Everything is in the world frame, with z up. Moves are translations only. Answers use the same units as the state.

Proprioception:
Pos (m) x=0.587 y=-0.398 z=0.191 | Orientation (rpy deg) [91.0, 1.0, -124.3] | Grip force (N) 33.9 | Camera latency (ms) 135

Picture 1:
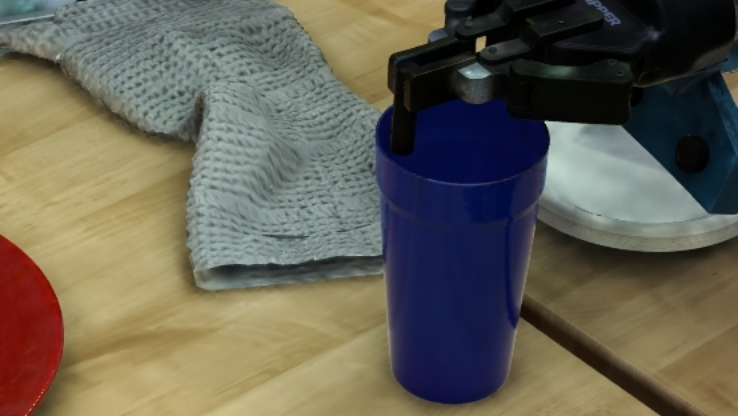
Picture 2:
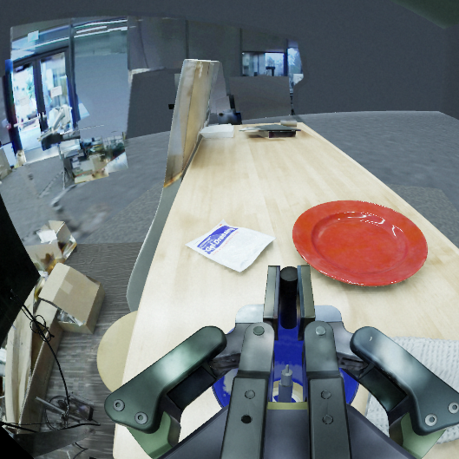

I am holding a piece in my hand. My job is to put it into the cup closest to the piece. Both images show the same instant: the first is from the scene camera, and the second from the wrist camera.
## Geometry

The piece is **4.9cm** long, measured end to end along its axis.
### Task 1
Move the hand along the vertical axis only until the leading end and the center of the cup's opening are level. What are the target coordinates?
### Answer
x=0.587 y=-0.398 z=0.190
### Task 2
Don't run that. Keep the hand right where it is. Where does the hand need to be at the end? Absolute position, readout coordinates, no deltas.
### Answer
x=0.587 y=-0.398 z=0.191
